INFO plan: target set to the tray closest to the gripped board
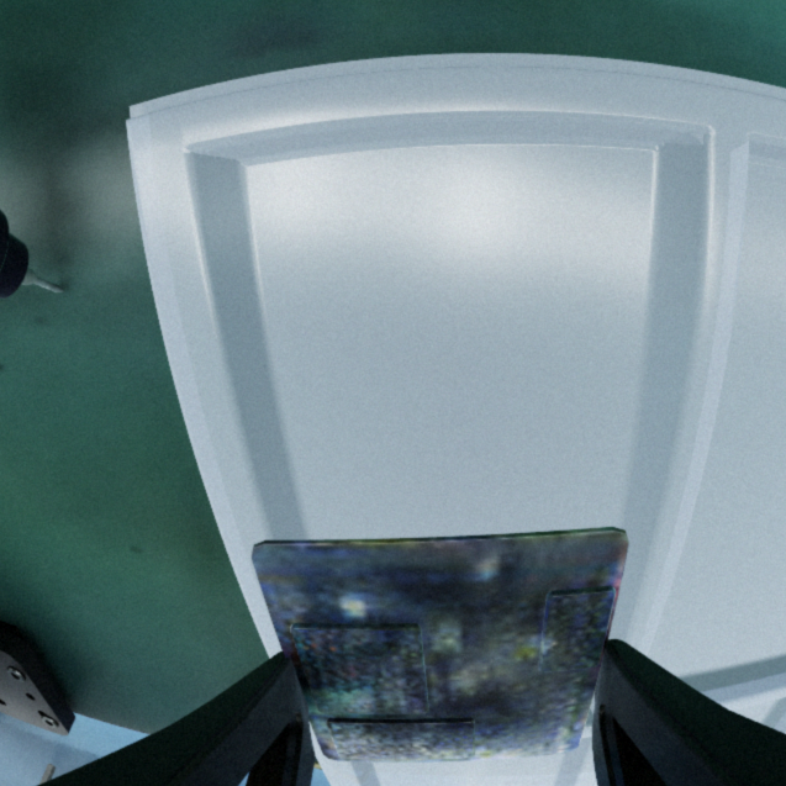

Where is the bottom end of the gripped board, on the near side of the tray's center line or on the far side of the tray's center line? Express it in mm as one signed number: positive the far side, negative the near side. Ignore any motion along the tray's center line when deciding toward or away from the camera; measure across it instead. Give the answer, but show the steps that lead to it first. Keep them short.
Leading end at (446, 674), tray at (467, 551)
Gap along the axis ≈ 29.6 mm
Pushed straight in, it lands at (443, 566)
Its miss has a component of 13.3 px to the far side
Scale that way ≈ 3.29 px/mm
Offset = 13.3 / 3.29 = 4.0 mm
So: +4.0
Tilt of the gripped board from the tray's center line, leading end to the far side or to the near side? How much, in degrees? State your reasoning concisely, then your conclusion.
If it were straight, the gripped board would be seen about 55° from end-on
It's seen about 53° from end-on
Its rear end leans 55 - 53 = 2° to the near side, so its leading end points to the far side
So: Far side, 2 degrees
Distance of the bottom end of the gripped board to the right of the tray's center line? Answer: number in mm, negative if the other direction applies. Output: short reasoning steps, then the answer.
Leading end at (446, 674), tray at (467, 551)
Gap along the axis ≈ 29.6 mm
Pushed straight in, it lands at (443, 566)
Its miss has a component of 24.6 px left
Scale that way ≈ 4.53 px/mm
Offset = 24.6 / 4.53 = 5.4 mm
So: -5.4
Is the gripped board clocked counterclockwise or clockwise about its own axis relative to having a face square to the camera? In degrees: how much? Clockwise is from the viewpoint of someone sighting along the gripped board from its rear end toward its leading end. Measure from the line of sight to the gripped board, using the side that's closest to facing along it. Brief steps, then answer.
Across its leading end, its midline runs from (292, 673) to (600, 663)
Square to the camera, that would run from (292, 671) to (599, 665)
So it's rolled about 1° counterclockwise
So: Counterclockwise, 1 degree
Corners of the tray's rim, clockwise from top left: (187, 150), (712, 130), (599, 726), (338, 739)
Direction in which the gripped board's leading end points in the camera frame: [0.00, -0.45, 0.89]
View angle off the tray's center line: 42 degrees
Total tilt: 3 degrees
